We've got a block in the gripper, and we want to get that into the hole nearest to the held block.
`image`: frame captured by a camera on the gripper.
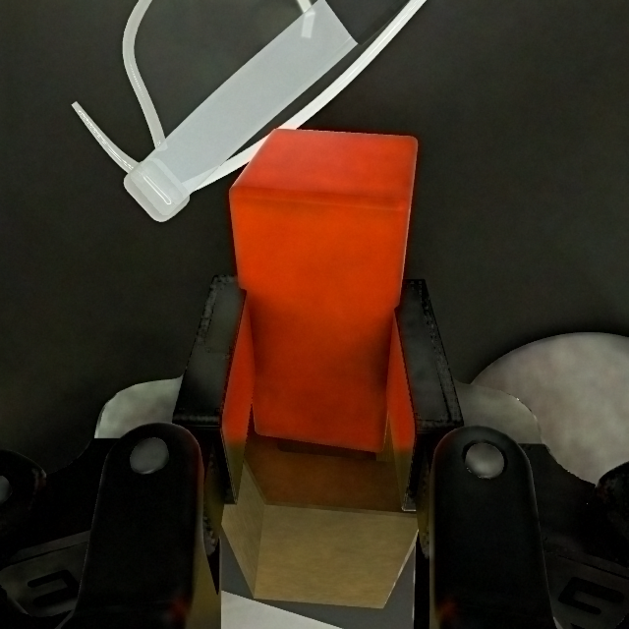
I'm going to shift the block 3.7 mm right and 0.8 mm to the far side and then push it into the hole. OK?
No. Swing the block's back end 7° right, pivoting on its leading end. Twist it 10° counterclockwise, as seen from its back end. Then make that move, and guide it straight in.
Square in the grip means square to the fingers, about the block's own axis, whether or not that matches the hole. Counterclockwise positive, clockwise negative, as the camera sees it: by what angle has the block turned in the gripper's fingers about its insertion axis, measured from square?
-10°
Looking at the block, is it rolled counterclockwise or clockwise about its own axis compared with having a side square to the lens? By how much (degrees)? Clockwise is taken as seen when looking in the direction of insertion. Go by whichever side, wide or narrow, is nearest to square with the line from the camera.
10° clockwise
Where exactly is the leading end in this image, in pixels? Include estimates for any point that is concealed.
(328, 398)
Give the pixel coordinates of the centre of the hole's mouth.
(342, 406)
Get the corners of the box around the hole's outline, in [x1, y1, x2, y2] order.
[276, 357, 409, 463]
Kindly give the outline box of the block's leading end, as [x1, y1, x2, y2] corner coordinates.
[253, 351, 394, 456]
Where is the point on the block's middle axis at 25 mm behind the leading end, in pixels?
(329, 318)
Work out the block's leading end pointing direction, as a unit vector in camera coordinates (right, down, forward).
[0.01, 0.79, 0.61]
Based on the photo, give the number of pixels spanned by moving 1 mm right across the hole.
4.0
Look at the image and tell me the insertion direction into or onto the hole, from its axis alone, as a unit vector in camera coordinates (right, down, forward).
[-0.12, 0.78, 0.62]
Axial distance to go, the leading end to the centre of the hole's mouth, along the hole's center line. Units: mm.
2.5 mm
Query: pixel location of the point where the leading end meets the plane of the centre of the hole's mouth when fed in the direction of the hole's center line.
(327, 405)
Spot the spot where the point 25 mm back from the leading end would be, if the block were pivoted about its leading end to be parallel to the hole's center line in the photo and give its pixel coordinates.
(344, 319)
